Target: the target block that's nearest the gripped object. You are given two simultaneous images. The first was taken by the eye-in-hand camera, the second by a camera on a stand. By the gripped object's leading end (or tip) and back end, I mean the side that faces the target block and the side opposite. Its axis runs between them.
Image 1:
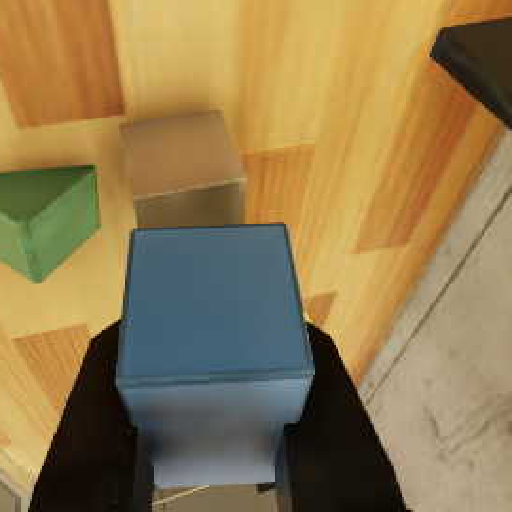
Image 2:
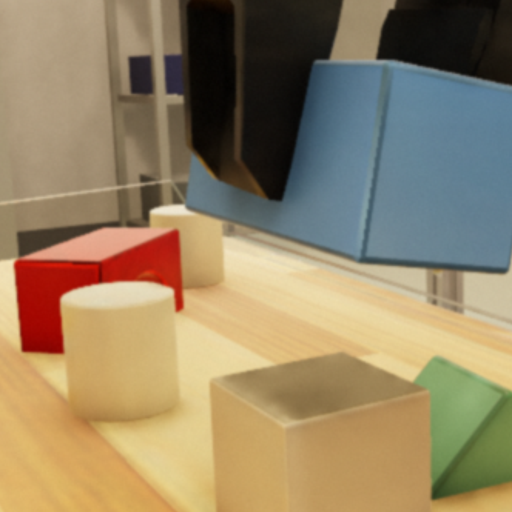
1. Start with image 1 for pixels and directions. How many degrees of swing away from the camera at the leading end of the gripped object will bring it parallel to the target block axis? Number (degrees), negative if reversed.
-2
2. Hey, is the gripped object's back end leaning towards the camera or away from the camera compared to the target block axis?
towards
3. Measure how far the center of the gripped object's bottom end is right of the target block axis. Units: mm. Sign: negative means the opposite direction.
-0.6
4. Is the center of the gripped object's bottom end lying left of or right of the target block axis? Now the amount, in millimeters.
left, 0.6 mm
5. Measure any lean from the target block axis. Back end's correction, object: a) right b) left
a
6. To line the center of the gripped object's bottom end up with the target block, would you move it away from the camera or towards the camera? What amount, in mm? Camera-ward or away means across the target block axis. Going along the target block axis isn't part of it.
away, 4.4 mm
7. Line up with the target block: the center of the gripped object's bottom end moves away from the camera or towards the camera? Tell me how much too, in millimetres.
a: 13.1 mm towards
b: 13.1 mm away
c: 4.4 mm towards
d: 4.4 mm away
d
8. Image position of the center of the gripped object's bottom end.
(212, 307)
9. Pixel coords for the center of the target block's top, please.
(193, 226)
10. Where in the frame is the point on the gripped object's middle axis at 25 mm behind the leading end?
(216, 425)
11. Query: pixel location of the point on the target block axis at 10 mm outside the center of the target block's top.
(201, 256)
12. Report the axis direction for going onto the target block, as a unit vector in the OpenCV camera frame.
[-0.25, -0.71, 0.66]
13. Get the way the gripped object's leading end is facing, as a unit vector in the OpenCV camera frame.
[-0.05, -0.72, 0.69]
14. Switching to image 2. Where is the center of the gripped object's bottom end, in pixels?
(329, 239)
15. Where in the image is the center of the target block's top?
(316, 382)
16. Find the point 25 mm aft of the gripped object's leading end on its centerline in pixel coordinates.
(351, 94)
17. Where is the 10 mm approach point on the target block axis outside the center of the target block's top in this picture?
(314, 329)
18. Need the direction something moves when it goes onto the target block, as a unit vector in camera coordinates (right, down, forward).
[0.03, 0.98, 0.19]
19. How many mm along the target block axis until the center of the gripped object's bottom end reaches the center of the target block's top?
26.7 mm
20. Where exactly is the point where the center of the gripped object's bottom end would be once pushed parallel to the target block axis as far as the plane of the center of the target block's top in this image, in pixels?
(334, 388)
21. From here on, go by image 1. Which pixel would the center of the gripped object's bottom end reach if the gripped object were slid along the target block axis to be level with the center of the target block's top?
(188, 217)
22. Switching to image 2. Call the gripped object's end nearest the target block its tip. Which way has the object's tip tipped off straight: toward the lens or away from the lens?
Toward the lens, by 5°.
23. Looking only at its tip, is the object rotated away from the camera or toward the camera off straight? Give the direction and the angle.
Toward the camera, 5°
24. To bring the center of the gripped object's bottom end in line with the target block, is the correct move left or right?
left
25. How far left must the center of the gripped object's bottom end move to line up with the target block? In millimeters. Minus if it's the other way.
3.2
